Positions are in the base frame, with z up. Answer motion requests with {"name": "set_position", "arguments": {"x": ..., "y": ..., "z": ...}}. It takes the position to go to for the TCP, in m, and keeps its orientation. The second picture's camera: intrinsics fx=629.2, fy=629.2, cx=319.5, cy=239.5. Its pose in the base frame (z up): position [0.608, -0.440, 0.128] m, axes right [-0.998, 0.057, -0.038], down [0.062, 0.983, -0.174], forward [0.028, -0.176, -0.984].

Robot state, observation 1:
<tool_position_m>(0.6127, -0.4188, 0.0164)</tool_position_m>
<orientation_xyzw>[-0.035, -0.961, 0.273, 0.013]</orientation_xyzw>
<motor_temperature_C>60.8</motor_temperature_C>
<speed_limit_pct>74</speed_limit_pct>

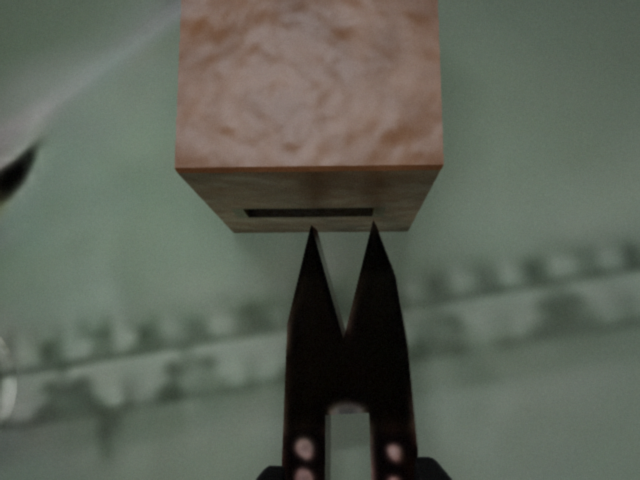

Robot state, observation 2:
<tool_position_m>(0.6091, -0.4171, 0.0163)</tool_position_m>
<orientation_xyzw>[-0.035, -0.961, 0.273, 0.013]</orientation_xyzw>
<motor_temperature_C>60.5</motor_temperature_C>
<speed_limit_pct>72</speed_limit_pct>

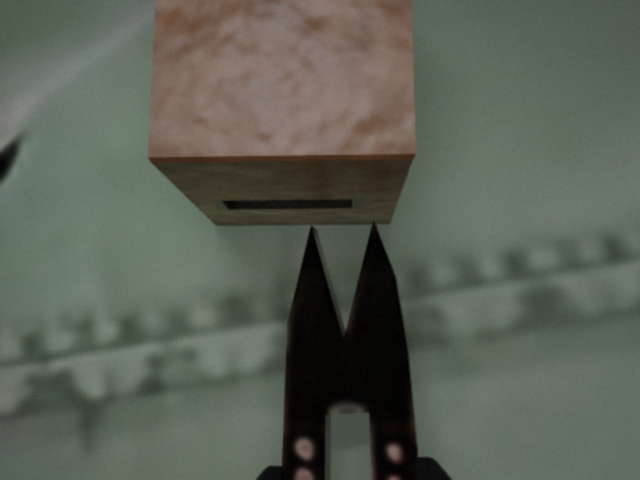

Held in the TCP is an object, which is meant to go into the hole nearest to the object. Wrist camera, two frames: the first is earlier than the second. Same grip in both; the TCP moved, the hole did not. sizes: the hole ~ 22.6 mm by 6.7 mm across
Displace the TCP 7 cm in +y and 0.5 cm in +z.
{"name": "set_position", "arguments": {"x": 0.6091, "y": -0.3471, "z": 0.0213}}
